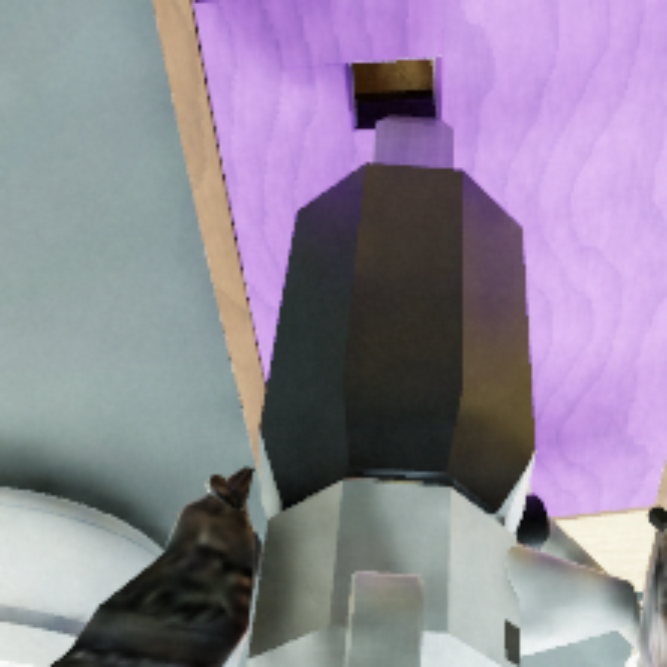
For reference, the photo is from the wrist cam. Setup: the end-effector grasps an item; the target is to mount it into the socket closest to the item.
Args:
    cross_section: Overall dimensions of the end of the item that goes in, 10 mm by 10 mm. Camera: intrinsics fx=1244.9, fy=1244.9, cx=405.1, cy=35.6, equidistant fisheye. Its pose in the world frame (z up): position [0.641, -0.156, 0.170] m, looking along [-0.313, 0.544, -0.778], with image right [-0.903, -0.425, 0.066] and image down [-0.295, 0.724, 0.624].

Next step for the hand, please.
Tilt the item's tail end 5.2 degrees right and 9.5 degrees to the far side, pivoting on its leading end. Roll it 5.7 degrees counterclockwise, as seen from its tail end. Shift the item 1.9 mm left and 4.4 mm to the near side. Then push it straight in.

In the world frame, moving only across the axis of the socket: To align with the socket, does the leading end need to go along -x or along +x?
+x

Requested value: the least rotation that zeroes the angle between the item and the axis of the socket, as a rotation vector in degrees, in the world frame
[-6, -9, 0]

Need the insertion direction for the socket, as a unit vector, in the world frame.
[0.00, 0.00, -1.00]

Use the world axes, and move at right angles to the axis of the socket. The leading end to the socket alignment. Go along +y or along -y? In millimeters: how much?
-y, 2.9 mm
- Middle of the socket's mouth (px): [395, 97]
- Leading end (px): [413, 138]
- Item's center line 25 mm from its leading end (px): [406, 259]
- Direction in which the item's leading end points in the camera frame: [0.04, -0.50, 0.87]
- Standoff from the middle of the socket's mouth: 3.6 mm
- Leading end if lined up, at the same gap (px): [396, 115]
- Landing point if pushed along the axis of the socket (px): [411, 120]
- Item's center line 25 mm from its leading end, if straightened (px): [428, 282]
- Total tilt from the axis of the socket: 10.8 degrees
